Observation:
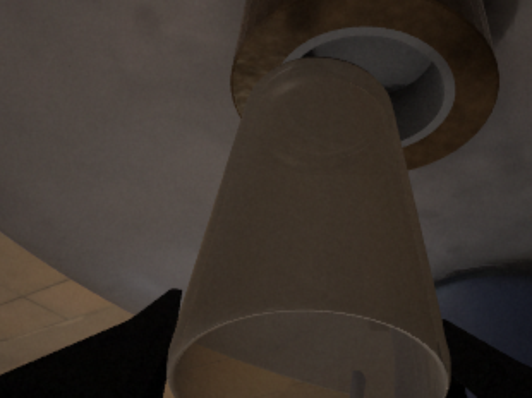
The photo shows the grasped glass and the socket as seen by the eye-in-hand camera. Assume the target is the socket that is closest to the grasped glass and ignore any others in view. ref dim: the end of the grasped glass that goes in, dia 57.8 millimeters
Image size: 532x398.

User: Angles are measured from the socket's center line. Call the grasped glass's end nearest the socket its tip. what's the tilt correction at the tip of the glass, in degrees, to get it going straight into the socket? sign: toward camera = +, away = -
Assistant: +7°
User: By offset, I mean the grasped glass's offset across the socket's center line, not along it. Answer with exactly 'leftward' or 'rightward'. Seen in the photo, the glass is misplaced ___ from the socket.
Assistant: leftward
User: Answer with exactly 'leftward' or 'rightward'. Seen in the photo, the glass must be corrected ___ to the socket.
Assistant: rightward
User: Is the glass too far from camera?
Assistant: Yes
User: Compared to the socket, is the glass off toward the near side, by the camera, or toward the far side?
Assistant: Toward the far side, 4.1 mm.
